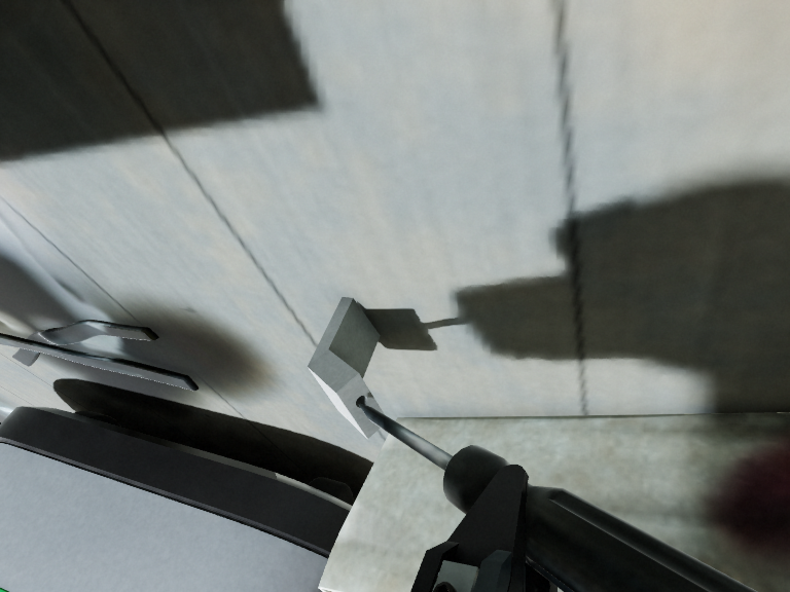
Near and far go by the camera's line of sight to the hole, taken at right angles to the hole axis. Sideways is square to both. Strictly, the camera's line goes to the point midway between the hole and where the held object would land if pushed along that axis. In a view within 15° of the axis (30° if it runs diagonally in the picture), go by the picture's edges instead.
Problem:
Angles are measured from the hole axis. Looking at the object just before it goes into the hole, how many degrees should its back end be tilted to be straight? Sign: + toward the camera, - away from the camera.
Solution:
-11°
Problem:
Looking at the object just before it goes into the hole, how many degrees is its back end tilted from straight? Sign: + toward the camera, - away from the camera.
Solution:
+11°
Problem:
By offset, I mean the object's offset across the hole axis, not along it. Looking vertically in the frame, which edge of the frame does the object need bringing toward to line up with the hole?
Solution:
The top edge
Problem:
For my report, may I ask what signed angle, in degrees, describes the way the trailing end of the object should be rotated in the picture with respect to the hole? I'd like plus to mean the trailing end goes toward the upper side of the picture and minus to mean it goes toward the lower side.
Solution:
-5°
